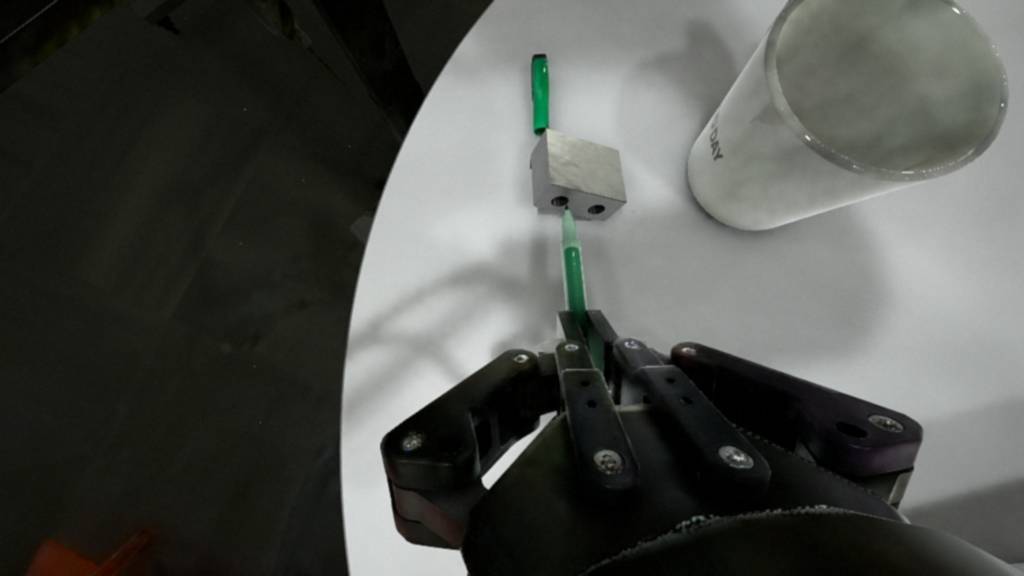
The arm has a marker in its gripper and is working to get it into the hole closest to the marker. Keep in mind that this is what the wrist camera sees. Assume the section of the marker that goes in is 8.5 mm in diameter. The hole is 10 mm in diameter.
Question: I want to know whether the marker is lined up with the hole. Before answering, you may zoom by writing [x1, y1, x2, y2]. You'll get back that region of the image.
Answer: [510, 170, 610, 270]
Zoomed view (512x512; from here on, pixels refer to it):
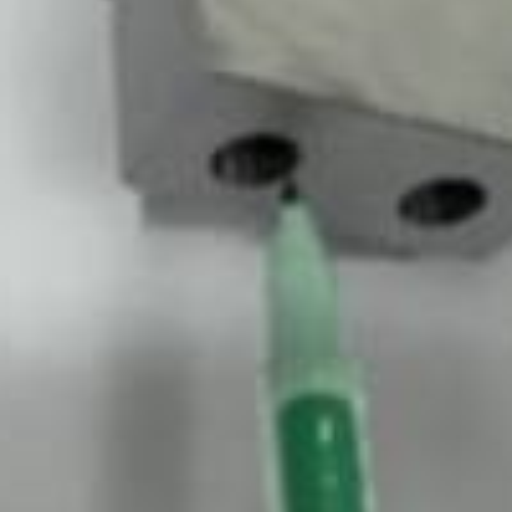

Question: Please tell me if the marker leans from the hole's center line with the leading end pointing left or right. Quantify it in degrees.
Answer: 0 degrees

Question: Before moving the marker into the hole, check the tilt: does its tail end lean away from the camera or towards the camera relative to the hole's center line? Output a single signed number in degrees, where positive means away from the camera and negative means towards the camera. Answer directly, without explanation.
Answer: 0

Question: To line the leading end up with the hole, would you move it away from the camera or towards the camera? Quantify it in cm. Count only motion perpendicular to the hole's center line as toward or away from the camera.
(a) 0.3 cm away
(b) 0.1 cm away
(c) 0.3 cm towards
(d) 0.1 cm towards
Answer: c

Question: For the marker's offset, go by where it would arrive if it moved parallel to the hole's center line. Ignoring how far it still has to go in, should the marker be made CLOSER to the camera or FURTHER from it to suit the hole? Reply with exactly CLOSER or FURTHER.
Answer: CLOSER
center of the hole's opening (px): (255, 161)
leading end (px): (288, 172)
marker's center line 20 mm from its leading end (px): (304, 331)
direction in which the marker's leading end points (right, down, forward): [-0.03, -0.93, 0.36]

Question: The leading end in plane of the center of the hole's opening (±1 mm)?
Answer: yes
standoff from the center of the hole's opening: 0.0 cm
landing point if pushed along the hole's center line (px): (288, 171)
